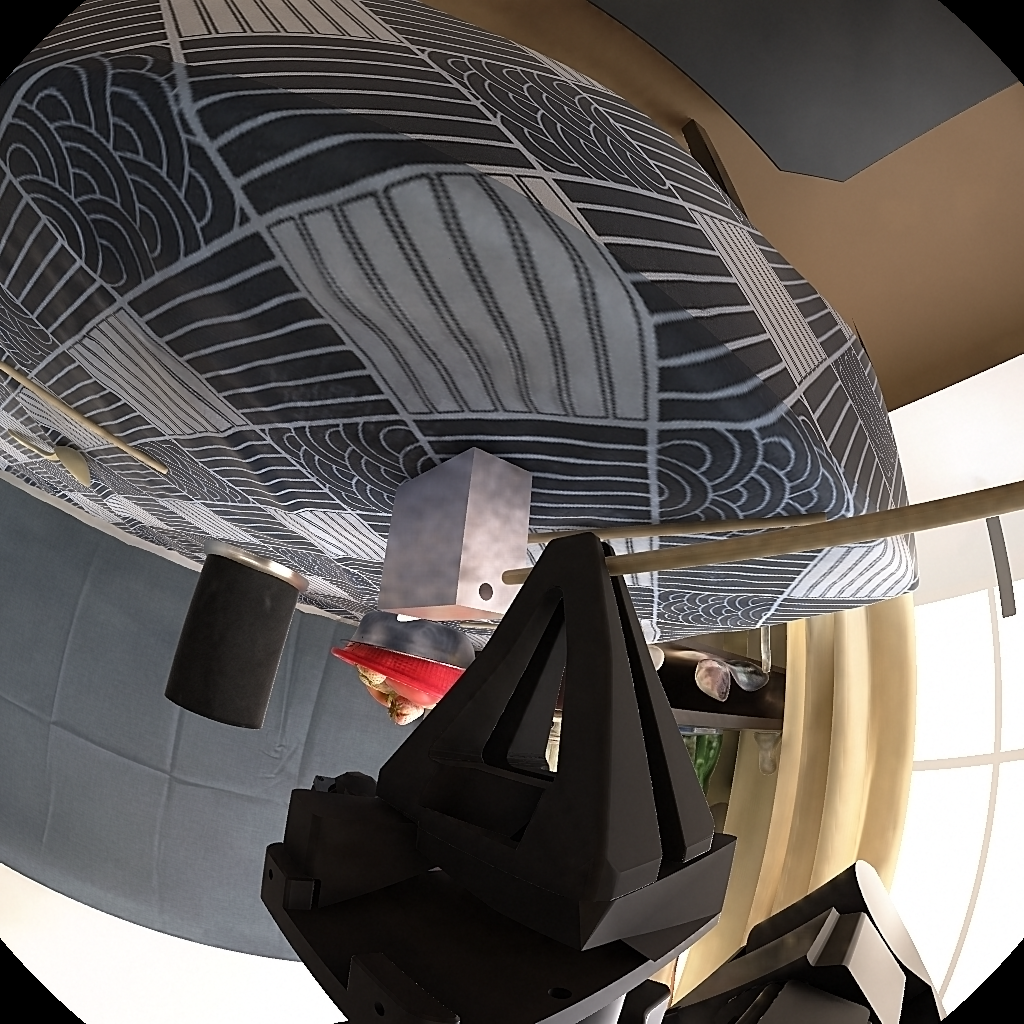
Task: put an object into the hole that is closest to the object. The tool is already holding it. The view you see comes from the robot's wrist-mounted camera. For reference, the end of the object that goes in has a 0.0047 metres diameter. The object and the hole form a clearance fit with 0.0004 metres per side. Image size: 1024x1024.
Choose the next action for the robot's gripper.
Shift the object 3.3 mm toward the bottom of the picture and 2.0 mm nearer to the camera. Then slide it straight in.
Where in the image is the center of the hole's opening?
(486, 591)
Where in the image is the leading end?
(505, 577)
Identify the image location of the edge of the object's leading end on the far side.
(511, 577)
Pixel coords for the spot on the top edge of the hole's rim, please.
(484, 582)
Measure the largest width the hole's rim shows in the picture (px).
18 px
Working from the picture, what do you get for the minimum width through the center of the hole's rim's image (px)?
14 px
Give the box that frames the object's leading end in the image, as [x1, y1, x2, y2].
[500, 570, 511, 585]
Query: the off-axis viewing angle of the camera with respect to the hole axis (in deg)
38°
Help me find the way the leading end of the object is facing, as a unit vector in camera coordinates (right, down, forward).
[-0.68, 0.17, 0.72]
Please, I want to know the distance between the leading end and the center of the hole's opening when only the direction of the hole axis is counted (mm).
7.7 mm
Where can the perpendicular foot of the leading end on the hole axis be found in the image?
(502, 589)
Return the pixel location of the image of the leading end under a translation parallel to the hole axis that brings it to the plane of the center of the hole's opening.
(489, 580)
